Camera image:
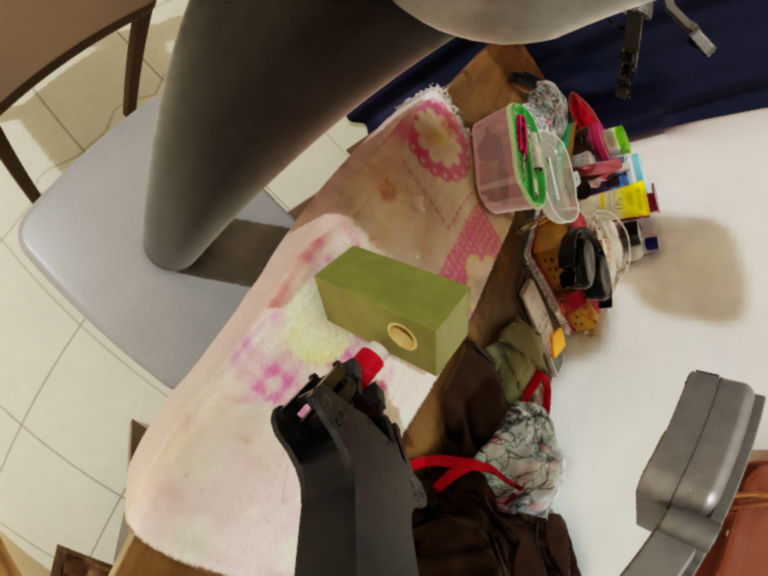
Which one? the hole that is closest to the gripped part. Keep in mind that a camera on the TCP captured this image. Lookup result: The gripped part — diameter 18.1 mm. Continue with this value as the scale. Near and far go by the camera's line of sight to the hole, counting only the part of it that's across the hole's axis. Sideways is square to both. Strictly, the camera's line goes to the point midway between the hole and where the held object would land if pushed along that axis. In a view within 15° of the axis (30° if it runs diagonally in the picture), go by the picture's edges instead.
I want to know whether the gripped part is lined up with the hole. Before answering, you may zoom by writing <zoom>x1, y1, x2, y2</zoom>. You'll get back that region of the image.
<zoom>340, 300, 440, 400</zoom>
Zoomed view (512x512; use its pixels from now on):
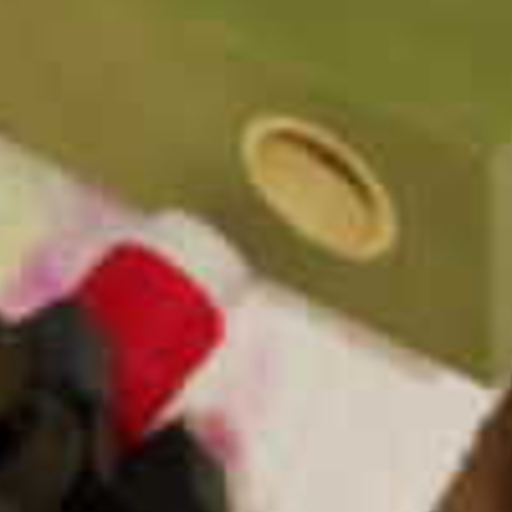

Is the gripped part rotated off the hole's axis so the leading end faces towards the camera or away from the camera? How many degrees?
6.4° towards

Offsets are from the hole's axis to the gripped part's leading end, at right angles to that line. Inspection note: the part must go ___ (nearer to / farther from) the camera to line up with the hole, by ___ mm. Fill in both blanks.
Nearer to, 12 mm

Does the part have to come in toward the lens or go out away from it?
in
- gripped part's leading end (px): (205, 248)
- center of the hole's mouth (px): (317, 188)
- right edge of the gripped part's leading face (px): (249, 286)
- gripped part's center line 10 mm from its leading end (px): (155, 306)
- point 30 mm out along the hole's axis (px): (165, 356)
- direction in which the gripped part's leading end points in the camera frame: [0.61, -0.64, 0.47]
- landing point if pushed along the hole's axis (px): (255, 195)
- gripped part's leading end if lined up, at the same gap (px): (267, 244)
